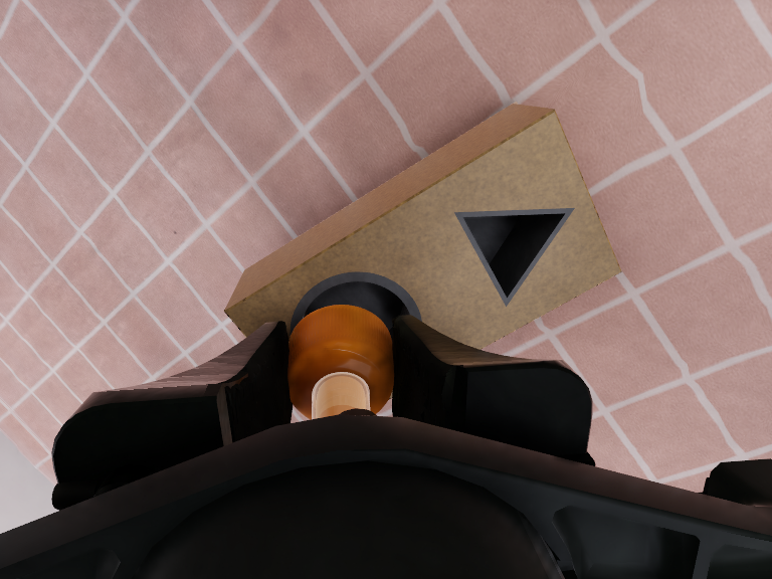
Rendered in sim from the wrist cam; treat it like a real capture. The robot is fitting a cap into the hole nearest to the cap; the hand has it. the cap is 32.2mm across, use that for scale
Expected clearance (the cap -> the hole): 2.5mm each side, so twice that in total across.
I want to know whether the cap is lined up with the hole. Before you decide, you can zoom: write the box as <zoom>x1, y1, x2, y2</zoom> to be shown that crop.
<zoom>240, 260, 480, 500</zoom>
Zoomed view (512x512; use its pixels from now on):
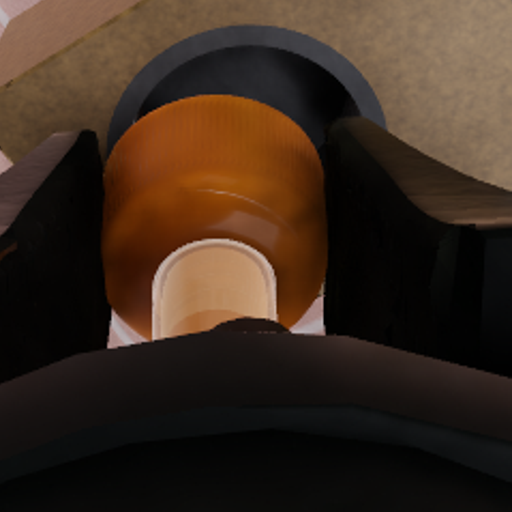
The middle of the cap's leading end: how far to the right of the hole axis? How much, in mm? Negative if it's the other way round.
-5.4
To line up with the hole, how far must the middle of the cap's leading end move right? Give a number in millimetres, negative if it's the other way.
5.4
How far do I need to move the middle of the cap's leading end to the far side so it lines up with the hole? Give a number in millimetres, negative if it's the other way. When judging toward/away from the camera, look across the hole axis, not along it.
0.3
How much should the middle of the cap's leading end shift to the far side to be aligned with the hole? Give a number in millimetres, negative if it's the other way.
0.3
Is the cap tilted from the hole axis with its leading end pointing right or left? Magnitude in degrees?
Right, 1°
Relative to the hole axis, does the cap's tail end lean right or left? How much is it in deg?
Left, 1°
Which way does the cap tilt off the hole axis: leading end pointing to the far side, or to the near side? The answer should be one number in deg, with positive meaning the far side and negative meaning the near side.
-4
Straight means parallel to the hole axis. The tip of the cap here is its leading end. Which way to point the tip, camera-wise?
Away from the camera.
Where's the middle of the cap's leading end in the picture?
[214, 186]
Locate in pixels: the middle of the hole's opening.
[249, 156]
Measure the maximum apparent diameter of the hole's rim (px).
240 px
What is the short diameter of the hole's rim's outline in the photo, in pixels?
211 px
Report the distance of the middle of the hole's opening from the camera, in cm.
16.0 cm
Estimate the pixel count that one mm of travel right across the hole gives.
6.5
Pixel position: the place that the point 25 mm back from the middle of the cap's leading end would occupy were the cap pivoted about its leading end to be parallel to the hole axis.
[214, 289]
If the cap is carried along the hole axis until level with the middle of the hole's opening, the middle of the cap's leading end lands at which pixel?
[214, 156]
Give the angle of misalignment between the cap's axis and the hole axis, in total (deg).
4°
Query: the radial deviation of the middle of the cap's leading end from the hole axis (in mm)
5.4 mm
